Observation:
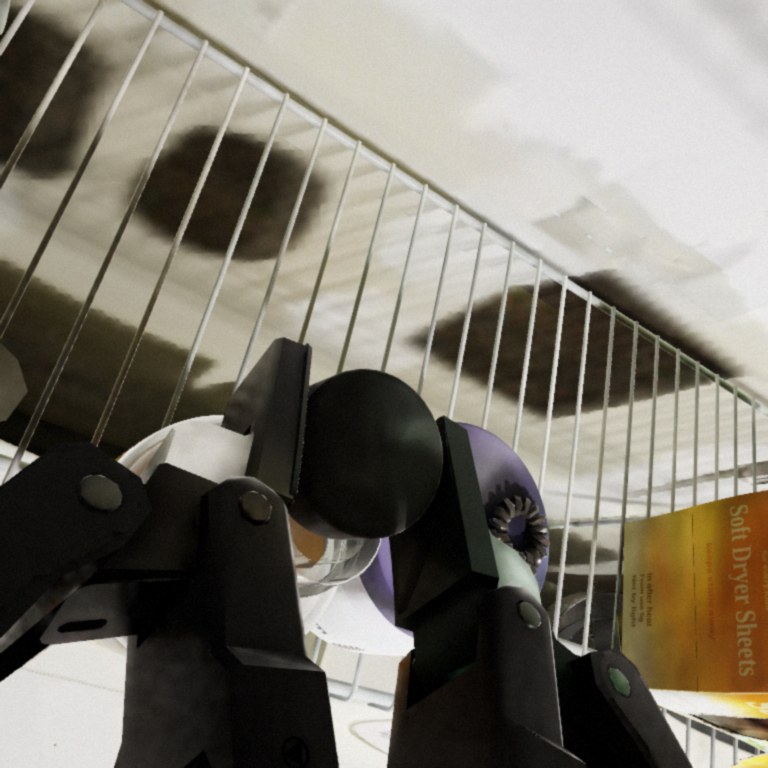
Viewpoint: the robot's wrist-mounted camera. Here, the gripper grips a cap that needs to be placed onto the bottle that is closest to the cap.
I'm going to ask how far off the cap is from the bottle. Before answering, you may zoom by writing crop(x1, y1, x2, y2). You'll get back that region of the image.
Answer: crop(120, 260, 500, 640)
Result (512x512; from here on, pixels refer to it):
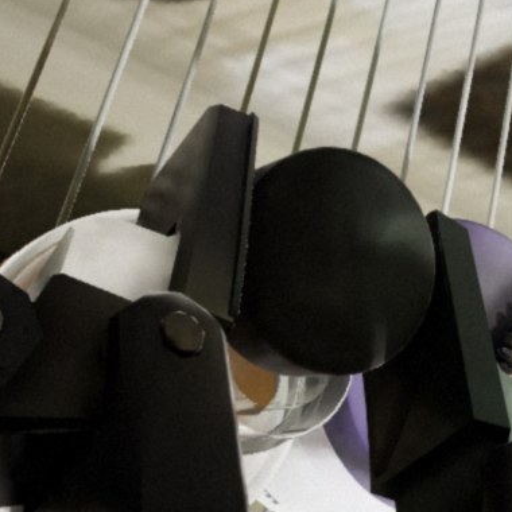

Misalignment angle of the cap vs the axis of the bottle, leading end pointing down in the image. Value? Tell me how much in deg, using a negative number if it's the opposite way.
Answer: -2

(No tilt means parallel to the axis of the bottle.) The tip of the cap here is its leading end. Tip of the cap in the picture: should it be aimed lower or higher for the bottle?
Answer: lower

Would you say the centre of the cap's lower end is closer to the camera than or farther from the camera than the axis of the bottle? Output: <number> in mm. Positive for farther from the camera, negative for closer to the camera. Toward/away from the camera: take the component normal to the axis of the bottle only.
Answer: -0.9

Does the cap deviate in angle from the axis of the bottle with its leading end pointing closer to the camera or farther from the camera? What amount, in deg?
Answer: 4° farther
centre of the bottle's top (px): (288, 352)
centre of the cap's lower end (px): (300, 267)
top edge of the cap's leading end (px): (280, 162)
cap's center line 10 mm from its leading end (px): (334, 259)
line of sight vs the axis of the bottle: 29°
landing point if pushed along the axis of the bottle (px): (267, 276)
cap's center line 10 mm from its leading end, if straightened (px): (337, 256)
